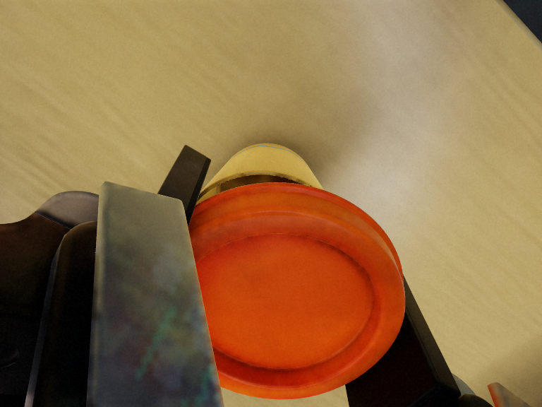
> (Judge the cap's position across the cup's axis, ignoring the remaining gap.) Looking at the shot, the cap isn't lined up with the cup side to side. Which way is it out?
Right
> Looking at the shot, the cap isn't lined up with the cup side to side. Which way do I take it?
Left
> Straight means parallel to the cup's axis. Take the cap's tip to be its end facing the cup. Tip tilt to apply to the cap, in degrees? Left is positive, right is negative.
+3.1°
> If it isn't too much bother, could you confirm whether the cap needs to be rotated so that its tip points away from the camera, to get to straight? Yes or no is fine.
Yes
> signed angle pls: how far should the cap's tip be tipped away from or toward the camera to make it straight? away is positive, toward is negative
+11.5°
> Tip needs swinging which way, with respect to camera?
Away from the camera.
